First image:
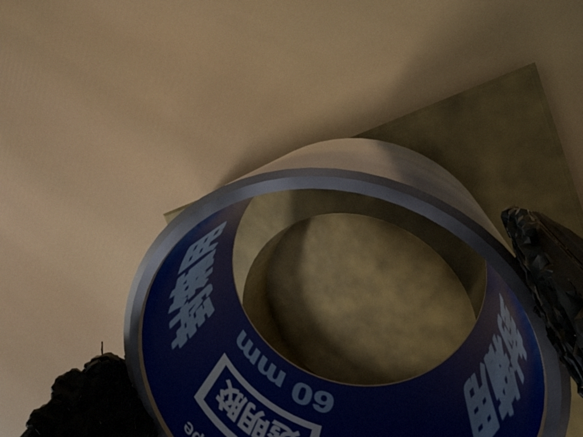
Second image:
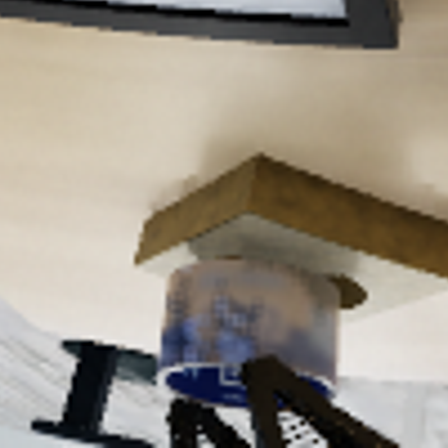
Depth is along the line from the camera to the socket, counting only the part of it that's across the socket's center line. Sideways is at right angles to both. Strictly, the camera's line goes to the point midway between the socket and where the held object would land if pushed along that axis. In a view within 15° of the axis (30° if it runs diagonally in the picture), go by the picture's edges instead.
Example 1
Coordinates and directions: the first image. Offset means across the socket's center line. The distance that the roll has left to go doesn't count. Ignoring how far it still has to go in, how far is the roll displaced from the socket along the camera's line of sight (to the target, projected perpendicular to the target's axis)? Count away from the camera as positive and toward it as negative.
-24.9 mm
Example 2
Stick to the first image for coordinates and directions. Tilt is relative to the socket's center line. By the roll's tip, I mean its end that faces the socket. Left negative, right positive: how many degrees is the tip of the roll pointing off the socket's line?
-7.8°
